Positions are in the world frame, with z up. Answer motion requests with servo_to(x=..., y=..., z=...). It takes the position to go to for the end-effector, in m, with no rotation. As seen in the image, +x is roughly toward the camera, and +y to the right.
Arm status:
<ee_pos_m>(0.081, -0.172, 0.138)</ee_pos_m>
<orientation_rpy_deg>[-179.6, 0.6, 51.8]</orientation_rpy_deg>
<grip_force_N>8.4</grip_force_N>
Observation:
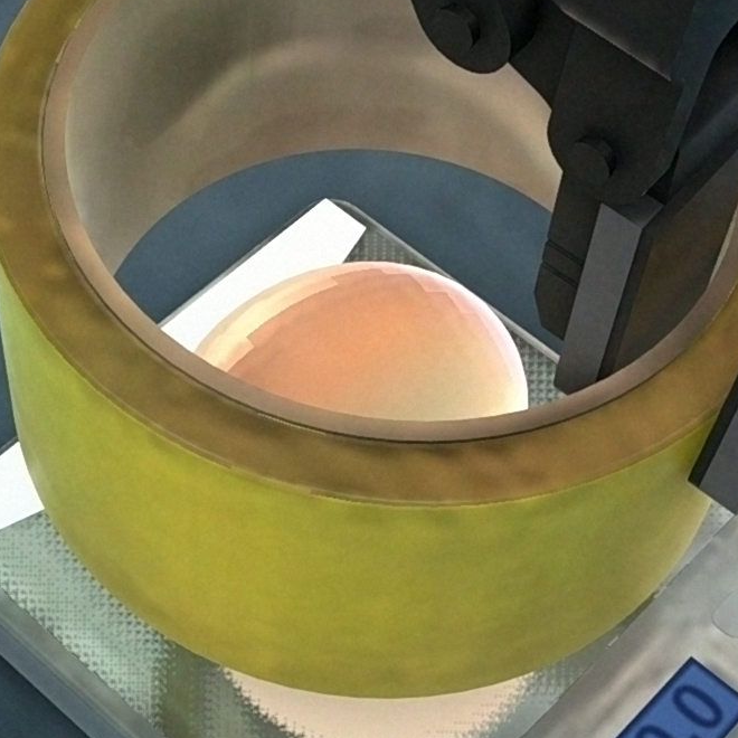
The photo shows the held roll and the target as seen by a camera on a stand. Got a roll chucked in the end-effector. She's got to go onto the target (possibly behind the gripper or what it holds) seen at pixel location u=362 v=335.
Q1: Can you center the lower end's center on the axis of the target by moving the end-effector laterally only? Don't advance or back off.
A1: servo_to(x=0.075, y=-0.173, z=0.138)

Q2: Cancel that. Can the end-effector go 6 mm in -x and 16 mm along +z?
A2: servo_to(x=0.075, y=-0.172, z=0.154)
